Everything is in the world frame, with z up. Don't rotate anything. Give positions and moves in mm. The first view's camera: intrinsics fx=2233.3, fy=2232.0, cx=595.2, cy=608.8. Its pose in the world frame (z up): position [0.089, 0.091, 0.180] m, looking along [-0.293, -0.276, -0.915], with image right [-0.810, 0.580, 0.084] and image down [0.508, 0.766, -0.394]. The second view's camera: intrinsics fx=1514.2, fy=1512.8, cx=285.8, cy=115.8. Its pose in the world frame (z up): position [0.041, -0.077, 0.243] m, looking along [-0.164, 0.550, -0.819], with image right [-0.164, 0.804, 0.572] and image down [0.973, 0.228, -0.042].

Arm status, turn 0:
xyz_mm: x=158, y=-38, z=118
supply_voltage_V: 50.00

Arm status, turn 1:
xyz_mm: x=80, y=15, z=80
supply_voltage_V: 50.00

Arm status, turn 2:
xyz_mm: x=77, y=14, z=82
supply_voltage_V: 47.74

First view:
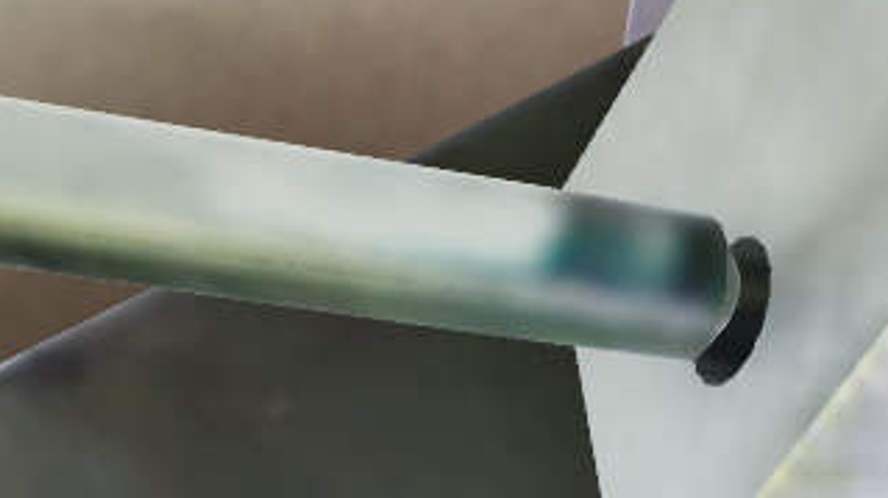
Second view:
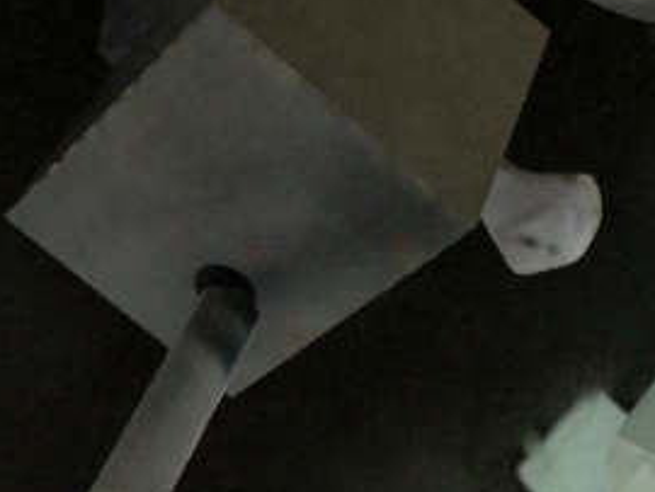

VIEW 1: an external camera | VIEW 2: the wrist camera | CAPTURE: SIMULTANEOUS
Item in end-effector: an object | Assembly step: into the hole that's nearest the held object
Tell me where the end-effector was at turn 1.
x=80, y=15, z=80
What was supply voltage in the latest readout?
47.74 V
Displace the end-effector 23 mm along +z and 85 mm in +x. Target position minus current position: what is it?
x=85, y=0, z=23
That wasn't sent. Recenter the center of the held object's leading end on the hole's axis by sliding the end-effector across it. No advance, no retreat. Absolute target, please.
x=77, y=13, z=80
